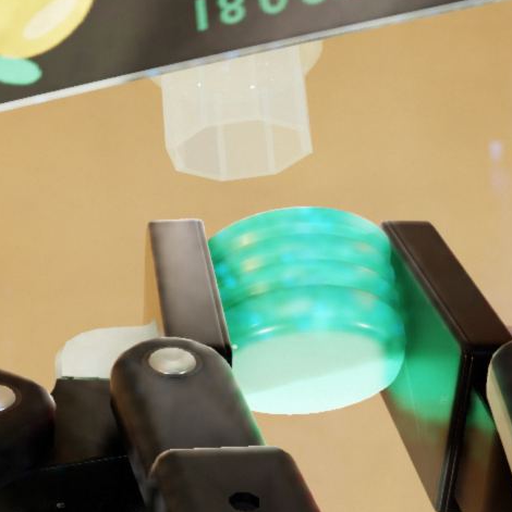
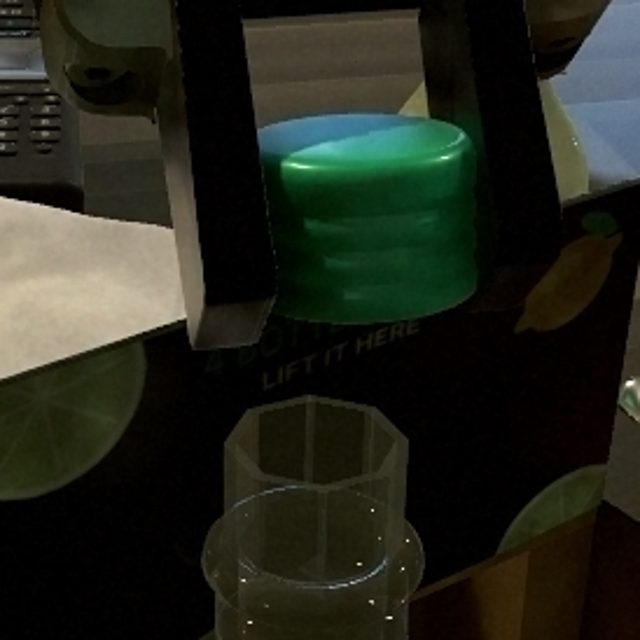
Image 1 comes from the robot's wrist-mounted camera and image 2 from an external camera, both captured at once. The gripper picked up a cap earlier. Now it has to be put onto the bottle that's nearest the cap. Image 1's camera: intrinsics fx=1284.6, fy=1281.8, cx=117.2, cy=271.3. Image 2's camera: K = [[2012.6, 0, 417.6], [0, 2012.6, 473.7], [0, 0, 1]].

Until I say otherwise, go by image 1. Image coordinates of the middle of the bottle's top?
(239, 149)
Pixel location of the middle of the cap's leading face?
(291, 259)
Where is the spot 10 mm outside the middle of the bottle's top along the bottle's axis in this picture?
(245, 216)
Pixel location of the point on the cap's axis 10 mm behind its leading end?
(299, 325)
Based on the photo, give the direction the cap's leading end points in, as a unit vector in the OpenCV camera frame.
[-0.03, -0.85, 0.53]
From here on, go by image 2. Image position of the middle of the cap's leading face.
(360, 289)
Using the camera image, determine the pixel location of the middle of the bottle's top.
(316, 441)
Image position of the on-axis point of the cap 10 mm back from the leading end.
(358, 200)
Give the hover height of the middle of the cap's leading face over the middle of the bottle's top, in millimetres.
17
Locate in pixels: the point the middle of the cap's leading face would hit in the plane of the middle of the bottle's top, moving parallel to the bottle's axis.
(355, 425)
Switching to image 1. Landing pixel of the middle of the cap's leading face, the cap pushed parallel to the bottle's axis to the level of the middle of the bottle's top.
(279, 140)
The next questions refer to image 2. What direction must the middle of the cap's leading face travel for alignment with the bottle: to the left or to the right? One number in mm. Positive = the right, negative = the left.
-4
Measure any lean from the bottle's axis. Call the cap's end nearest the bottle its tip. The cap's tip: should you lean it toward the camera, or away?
away
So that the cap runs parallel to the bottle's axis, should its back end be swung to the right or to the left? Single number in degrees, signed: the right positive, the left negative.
4
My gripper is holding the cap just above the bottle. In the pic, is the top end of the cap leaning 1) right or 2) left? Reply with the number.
2
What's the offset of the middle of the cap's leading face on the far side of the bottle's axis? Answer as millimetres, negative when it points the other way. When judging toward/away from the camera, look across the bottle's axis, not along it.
4
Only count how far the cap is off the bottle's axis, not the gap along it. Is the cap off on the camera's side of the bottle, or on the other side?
the other side
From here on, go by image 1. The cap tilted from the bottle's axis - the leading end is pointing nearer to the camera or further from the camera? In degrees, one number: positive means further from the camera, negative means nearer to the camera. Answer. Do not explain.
11
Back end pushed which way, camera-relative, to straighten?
Away from the camera.
